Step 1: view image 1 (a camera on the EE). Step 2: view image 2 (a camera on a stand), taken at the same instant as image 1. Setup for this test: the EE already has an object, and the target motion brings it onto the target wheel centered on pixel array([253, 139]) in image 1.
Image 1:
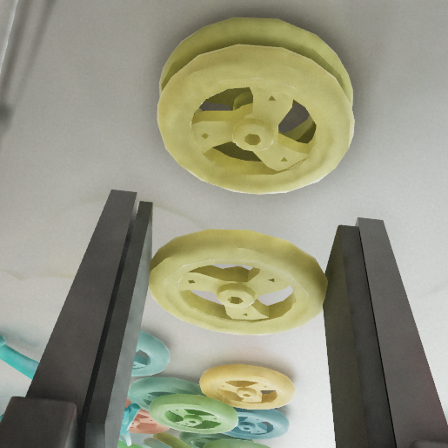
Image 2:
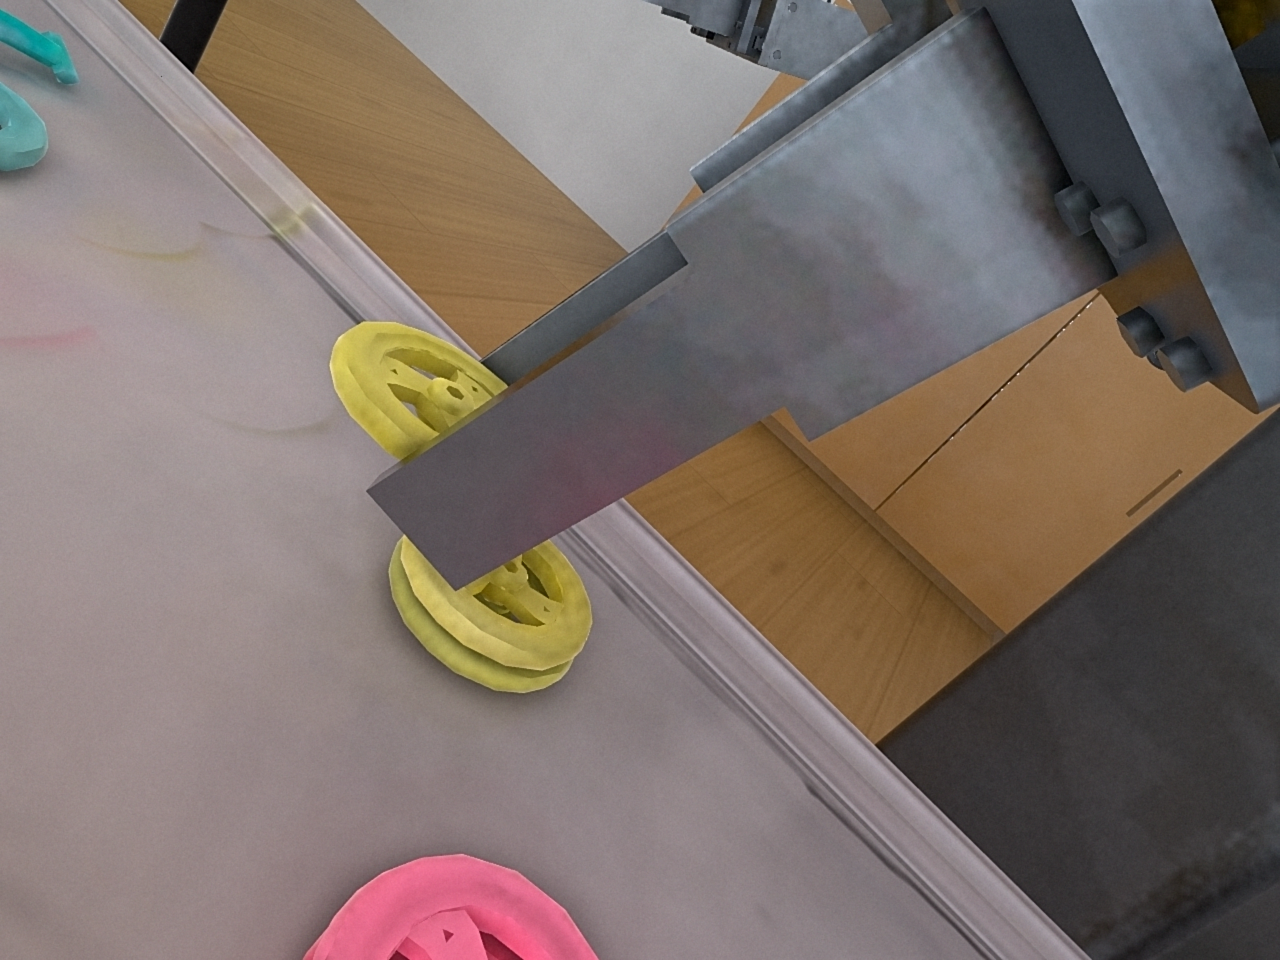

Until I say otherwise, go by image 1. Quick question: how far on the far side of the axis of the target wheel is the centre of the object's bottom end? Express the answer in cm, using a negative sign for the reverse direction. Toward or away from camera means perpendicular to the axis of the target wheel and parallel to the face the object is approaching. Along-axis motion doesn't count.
2.01
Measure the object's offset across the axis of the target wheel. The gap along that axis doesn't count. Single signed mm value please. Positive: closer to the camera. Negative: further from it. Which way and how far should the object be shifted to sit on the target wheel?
20.1
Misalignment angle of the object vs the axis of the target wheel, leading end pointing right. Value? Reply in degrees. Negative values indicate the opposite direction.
-0.1
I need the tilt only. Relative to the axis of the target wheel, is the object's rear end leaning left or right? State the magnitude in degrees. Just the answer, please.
Right, 0.1°
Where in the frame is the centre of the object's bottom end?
(238, 274)
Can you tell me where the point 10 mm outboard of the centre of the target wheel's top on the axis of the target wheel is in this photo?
(247, 191)
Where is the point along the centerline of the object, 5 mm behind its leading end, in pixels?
(235, 300)
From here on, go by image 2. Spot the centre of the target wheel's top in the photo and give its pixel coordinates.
(510, 566)
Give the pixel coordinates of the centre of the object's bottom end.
(435, 420)
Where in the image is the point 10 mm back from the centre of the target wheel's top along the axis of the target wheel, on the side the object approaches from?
(550, 518)
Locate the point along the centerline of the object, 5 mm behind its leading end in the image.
(455, 392)
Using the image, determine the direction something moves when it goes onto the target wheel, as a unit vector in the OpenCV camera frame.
[-0.61, 0.70, 0.38]
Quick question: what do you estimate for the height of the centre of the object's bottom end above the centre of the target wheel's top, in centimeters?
1.24 cm
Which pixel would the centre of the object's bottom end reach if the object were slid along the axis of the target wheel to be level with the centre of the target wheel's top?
(387, 487)
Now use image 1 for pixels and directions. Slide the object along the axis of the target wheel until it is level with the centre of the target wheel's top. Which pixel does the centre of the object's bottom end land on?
(245, 215)
